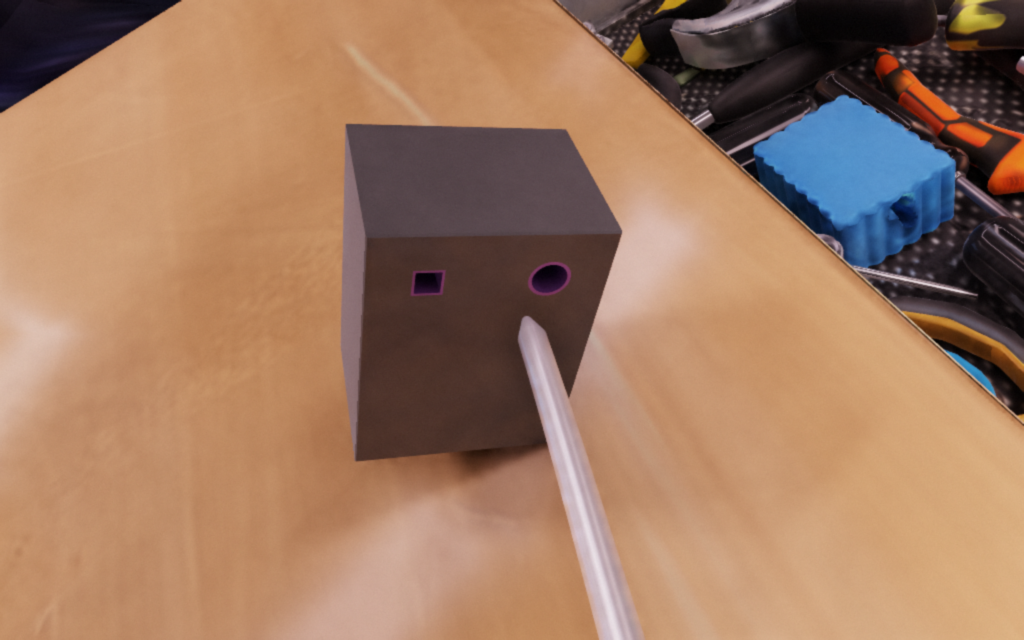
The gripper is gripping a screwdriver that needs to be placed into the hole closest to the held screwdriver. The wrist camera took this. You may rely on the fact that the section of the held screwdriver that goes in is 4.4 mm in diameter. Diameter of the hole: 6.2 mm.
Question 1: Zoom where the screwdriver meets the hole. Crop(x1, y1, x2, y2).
crop(340, 190, 640, 490)
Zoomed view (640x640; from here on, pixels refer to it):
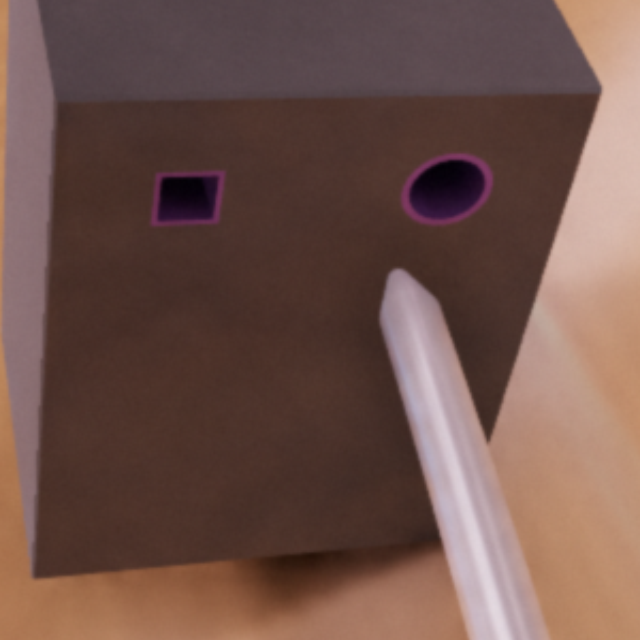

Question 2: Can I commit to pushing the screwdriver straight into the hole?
Not yet. Tilt the screwdriver's tail end 8.2° to the far side, pivoting on its leading end. Shift the screwdriver 0.006 m right and 0.004 m to the far side. Then push it straight in.

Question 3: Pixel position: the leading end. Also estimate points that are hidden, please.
(398, 277)

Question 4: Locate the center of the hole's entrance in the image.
(447, 190)

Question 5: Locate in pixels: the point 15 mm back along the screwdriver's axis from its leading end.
(440, 414)

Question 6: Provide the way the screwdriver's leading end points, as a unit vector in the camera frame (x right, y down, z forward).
[-0.17, -0.60, 0.78]

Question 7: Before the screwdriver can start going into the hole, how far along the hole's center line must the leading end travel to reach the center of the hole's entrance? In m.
0.011 m

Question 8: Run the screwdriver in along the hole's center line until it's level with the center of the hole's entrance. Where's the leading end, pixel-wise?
(363, 181)

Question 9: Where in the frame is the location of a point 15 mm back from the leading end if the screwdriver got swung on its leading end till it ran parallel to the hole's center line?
(455, 432)
